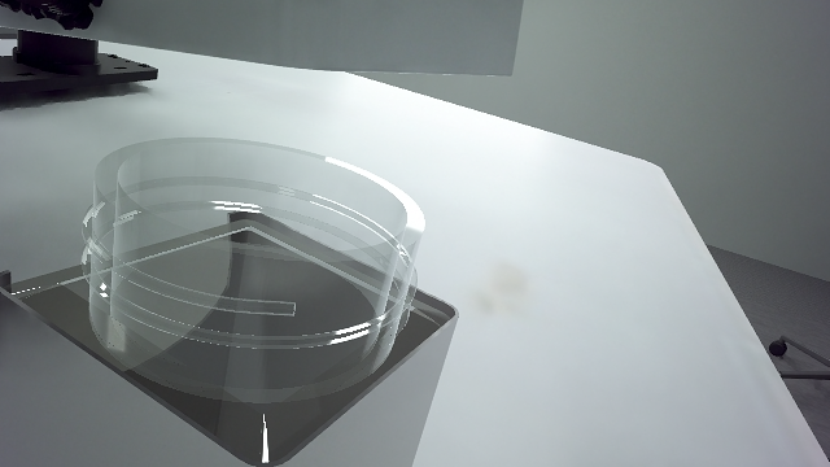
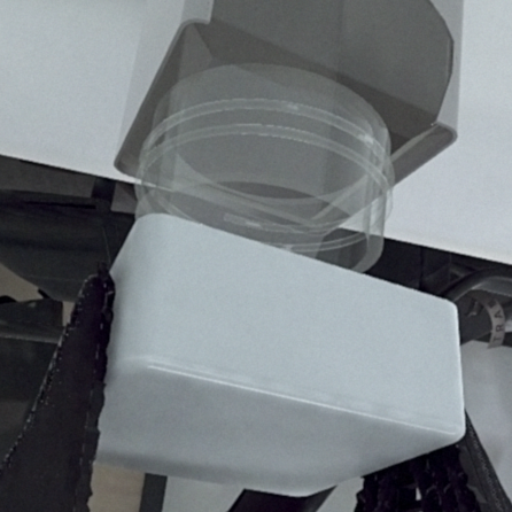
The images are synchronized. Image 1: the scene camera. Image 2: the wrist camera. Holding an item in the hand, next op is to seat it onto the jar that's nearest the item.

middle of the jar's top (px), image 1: (272, 187)
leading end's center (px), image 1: (273, 52)
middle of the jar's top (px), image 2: (258, 239)
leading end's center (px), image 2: (247, 330)
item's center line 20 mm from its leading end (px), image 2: (240, 426)
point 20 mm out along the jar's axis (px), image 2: (246, 328)
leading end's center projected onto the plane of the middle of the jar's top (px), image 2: (260, 232)
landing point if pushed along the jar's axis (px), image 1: (254, 182)
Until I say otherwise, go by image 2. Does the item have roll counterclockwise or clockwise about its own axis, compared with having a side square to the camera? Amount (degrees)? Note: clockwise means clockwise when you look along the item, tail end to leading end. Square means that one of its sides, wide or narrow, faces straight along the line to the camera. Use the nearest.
clockwise, 22°
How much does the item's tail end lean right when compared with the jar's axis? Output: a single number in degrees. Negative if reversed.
3
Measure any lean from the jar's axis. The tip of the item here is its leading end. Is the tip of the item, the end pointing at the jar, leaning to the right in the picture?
No
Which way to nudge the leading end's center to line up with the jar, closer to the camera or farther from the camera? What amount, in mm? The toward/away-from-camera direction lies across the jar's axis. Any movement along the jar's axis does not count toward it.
farther, 3.3 mm
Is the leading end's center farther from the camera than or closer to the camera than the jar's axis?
closer
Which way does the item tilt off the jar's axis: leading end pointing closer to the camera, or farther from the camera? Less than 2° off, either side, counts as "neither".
farther
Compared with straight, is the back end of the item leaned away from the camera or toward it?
Toward the camera
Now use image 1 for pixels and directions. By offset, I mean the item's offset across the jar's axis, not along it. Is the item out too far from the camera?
Yes
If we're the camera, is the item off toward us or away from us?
away from us
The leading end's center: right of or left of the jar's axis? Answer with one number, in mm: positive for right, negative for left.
-3.1
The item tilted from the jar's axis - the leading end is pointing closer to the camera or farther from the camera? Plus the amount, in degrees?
closer, 6°
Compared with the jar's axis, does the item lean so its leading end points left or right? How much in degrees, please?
right, 7°
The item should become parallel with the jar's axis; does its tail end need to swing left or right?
right
